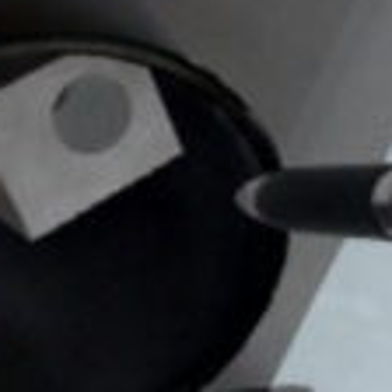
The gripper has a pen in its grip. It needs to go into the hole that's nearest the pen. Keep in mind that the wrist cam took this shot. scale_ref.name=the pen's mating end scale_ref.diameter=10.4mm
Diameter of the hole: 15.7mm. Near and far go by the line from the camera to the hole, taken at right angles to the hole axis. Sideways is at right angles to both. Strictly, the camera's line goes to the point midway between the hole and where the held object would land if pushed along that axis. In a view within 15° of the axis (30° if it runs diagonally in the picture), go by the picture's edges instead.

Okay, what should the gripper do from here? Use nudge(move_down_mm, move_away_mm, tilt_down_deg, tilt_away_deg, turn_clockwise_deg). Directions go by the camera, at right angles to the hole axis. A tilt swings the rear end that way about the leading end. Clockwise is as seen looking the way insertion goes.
nudge(-0.8, -9.6, 11, 13, 0)
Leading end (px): (241, 198)
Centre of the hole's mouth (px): (93, 113)
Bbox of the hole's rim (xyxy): [52, 72, 131, 155]
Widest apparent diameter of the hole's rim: 85 px
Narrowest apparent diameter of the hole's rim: 76 px
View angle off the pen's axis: 25°
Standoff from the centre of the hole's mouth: 41.3 mm
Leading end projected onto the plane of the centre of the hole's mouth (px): (131, 139)
